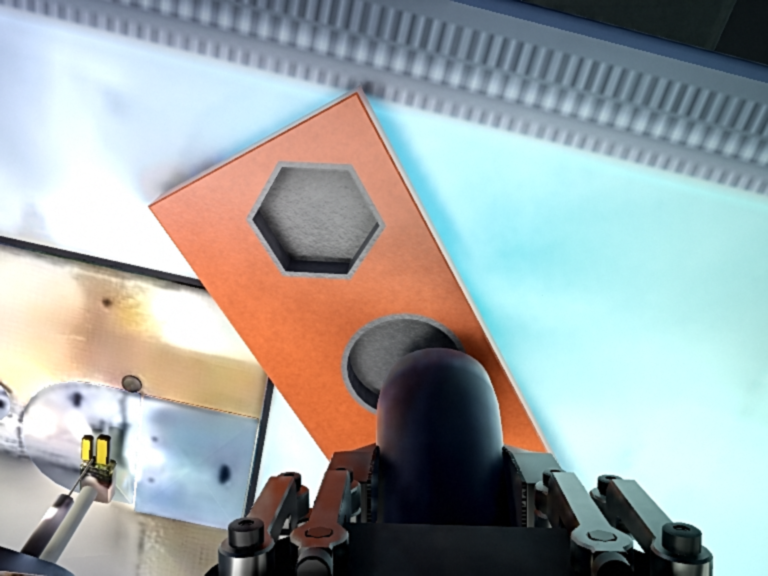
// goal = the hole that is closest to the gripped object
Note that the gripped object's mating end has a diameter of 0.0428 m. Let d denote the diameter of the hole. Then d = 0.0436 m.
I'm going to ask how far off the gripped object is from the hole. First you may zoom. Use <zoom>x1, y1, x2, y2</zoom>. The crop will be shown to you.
<zoom>280, 260, 580, 560</zoom>
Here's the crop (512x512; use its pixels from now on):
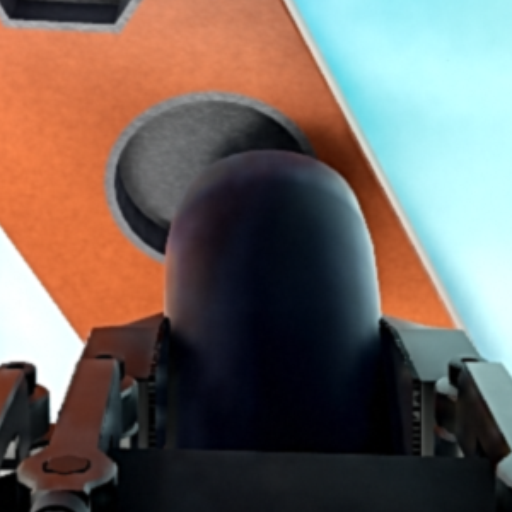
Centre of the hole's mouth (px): [212, 187]
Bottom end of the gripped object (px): [266, 215]
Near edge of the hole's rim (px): [210, 100]
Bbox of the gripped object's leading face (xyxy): [176, 145, 358, 279]
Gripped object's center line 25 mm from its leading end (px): [271, 301]
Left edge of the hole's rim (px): [114, 187]
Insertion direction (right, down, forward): [0.04, -0.44, 0.90]
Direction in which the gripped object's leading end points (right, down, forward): [0.03, -0.57, 0.82]
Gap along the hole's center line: 2.6 mm
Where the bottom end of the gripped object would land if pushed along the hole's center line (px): [266, 209]
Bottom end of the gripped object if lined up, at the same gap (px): [212, 193]
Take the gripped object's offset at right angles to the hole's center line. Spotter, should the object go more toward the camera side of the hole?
Yes
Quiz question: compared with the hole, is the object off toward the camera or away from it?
Away from it
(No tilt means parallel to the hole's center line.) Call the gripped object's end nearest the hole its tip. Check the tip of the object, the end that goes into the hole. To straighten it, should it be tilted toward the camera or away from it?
Away from it
